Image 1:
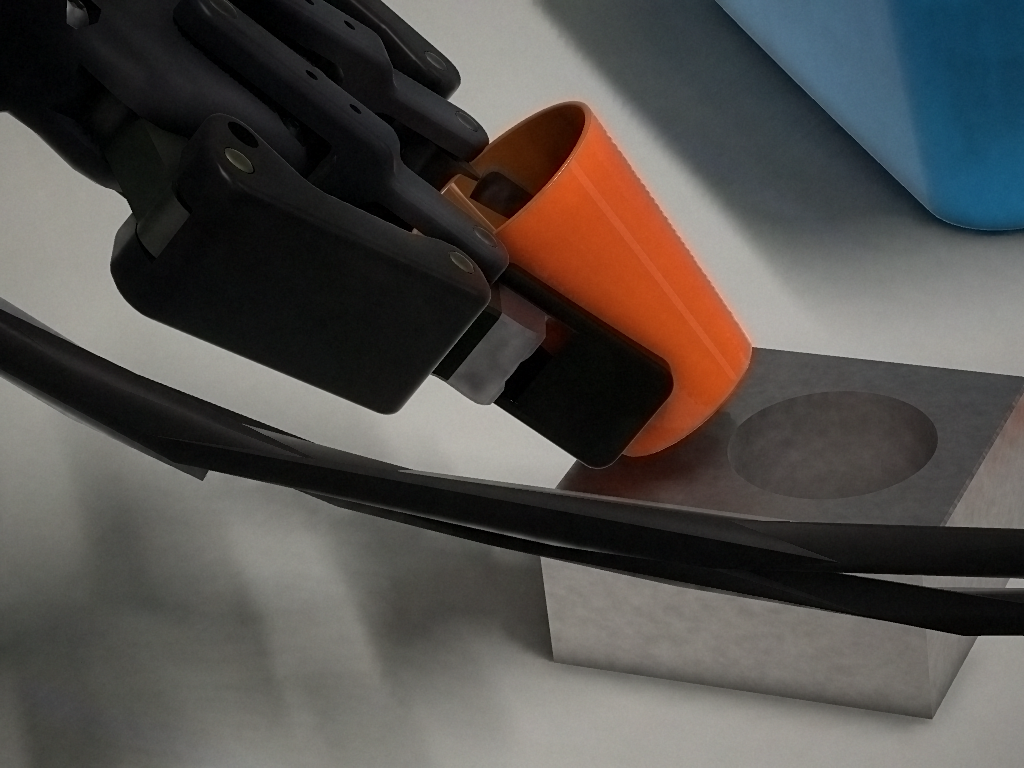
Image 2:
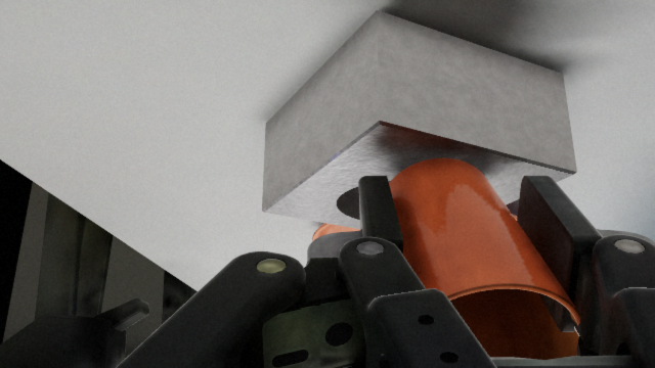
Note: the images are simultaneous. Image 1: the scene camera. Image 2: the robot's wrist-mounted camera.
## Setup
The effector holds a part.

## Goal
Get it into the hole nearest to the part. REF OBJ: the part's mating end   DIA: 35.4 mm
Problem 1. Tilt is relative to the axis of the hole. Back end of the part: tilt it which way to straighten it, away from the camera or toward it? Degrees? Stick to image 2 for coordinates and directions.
Away from the camera, 32°
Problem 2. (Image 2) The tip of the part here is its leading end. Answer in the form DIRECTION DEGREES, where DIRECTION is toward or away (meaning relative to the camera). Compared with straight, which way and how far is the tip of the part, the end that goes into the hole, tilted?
away 32
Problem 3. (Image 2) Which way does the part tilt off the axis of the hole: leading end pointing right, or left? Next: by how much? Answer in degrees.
9° left
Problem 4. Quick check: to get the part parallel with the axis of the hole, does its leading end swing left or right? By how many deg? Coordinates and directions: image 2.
9° right
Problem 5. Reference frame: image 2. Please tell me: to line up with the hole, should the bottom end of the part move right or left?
left
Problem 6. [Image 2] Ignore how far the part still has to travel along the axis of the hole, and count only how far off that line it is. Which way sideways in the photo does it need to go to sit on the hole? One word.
left
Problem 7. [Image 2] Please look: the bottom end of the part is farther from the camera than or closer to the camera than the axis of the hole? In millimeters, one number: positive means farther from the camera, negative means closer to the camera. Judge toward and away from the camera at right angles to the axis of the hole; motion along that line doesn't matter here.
-23
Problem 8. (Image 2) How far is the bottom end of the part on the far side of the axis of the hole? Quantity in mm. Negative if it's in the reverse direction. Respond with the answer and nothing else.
-23
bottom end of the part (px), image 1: [685, 396]
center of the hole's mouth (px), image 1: [832, 443]
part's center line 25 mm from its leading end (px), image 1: [597, 297]
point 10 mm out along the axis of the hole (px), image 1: [828, 394]
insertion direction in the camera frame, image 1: [0.11, 0.87, 0.49]
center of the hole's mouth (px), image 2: [396, 203]
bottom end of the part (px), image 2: [434, 204]
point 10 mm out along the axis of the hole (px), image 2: [397, 234]
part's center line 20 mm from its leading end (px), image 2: [451, 253]
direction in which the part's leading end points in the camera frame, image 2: [-0.08, -0.57, 0.82]
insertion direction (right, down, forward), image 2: [0.01, -0.93, 0.38]
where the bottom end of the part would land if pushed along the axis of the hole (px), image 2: [432, 172]
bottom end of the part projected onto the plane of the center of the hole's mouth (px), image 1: [690, 441]
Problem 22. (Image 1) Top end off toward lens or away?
away
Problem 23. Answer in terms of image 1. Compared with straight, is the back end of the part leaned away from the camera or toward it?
Away from the camera
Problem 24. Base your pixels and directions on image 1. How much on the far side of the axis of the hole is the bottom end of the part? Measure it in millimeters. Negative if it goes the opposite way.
5
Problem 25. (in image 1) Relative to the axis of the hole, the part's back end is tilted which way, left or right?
left
